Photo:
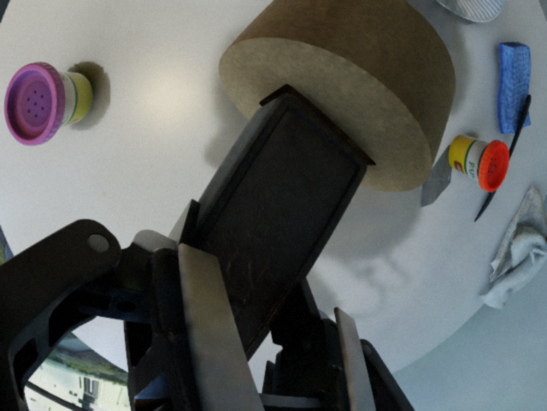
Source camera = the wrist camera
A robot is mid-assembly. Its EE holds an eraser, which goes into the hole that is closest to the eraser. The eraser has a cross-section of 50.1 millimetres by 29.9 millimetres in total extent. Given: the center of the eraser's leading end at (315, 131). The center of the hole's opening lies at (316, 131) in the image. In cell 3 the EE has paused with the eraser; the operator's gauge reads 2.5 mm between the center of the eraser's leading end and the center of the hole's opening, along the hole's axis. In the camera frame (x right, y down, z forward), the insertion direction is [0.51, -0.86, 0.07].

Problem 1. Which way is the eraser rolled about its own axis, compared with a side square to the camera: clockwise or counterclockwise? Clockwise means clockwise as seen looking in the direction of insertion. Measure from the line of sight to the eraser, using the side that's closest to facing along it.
Clockwise

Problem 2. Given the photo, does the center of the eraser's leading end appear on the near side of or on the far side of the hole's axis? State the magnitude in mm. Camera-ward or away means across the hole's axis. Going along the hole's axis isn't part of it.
Near side, 6 mm

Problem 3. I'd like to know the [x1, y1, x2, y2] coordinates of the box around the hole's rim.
[257, 82, 377, 165]

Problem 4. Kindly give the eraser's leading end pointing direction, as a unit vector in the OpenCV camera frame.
[0.52, -0.85, 0.05]

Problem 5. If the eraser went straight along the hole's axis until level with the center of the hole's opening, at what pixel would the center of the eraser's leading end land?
(318, 126)
